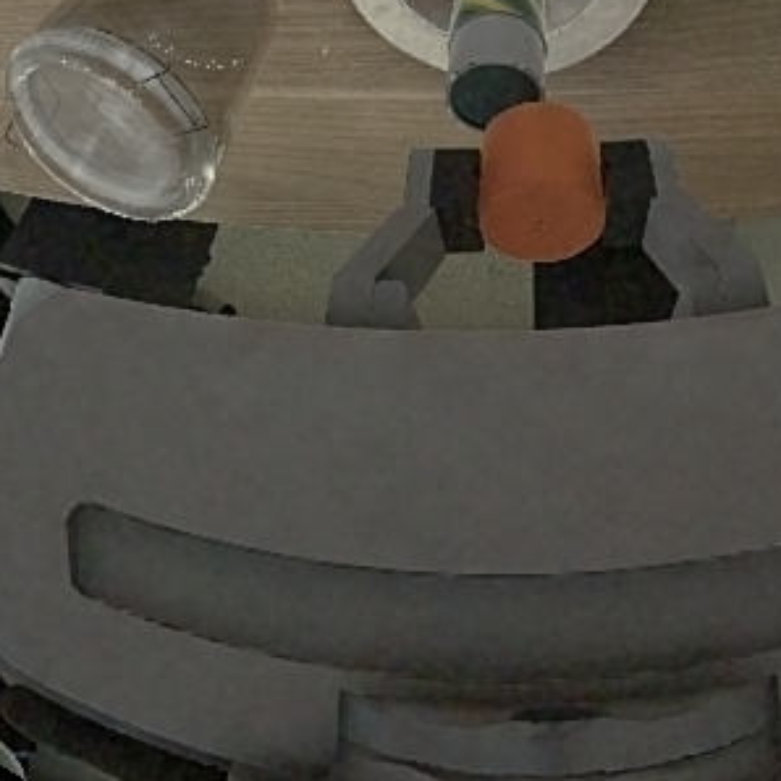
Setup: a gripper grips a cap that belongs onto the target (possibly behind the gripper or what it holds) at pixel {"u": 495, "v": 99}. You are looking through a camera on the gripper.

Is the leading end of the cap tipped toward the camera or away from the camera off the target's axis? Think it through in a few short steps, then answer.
If it were straight, the cap would be seen about 47° from end-on
It's seen about 41° from end-on
Its rear end leans 47 - 41 = 6° toward the camera, so its leading end points away from the camera
Answer: away
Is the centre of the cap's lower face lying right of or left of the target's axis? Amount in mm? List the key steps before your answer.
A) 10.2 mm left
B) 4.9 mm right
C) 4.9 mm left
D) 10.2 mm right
Leading end at (538, 147), target at (495, 99)
Gap along the axis ≈ 11.2 mm
Pushed straight on, it lands at (537, 113)
Its miss has a component of 42.2 px right
Scale that way ≈ 4.13 px/mm
Offset = 42.2 / 4.13 = 10.2 mm
Answer: D
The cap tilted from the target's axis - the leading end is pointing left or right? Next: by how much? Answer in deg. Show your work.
Leading end at (538, 147)
20 mm back along its center line: (540, 209)
If it were straight, that would be at (539, 215)
The difference has a component of 0.5 px right
At about 4.81 px/mm, that's 0.5 / 4.81 = 0.1 mm
Its rear end leans asin(0.1 / 20) = 0° that way
Answer: 0 degrees
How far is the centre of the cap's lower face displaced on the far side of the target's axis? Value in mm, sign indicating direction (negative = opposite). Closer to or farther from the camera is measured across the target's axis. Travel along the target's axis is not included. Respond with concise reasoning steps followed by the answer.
Leading end at (538, 147), target at (495, 99)
Gap along the axis ≈ 11.2 mm
Pushed straight on, it lands at (537, 113)
Its miss has a component of 14.1 px away from the camera
Scale that way ≈ 3.01 px/mm
Offset = 14.1 / 3.01 = 4.7 mm
Answer: +4.7
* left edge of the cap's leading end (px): (480, 146)
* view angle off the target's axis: 42 degrees
